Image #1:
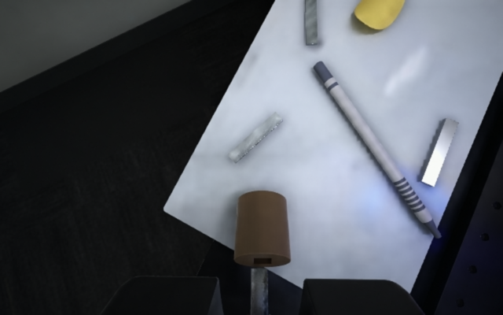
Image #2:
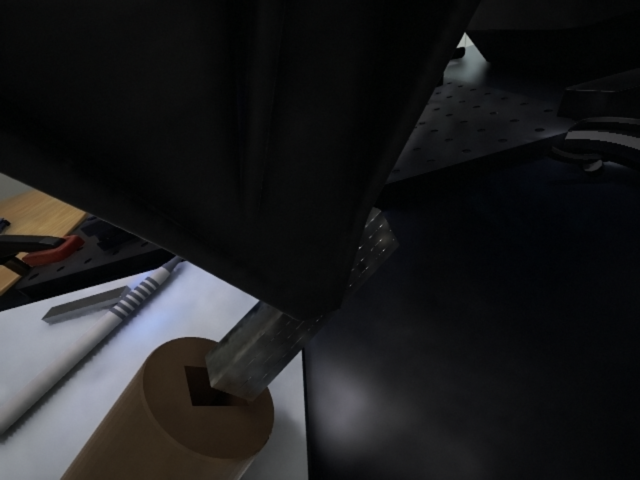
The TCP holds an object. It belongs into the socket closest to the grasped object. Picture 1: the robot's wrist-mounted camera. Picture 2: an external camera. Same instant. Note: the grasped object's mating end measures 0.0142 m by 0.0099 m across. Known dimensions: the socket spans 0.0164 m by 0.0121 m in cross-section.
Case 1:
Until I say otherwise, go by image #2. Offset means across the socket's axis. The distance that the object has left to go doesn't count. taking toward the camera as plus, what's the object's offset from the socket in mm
+1.7 mm
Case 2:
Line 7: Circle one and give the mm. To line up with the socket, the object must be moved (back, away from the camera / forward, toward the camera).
Back, away from the camera, 1.7 mm
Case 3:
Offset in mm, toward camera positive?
1.7 mm
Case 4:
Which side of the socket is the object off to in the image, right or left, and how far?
Right, 1.4 mm
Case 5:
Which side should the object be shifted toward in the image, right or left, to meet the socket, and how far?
Left, 1.4 mm
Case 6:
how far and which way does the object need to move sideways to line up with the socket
1.4 mm left
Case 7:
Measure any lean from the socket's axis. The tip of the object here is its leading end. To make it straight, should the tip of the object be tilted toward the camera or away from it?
The tip should be tilted 7° away from the camera.
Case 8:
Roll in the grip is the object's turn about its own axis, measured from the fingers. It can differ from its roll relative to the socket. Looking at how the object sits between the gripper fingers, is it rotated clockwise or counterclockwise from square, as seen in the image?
Clockwise
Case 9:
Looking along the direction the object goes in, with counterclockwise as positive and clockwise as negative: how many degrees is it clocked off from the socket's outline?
-4°
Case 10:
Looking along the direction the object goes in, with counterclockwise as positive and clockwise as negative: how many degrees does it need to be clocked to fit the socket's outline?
4°
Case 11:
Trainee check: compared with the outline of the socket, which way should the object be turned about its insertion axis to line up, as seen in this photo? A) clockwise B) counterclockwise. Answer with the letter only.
B
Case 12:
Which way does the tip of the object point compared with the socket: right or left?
Left
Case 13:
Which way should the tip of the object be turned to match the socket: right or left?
Right
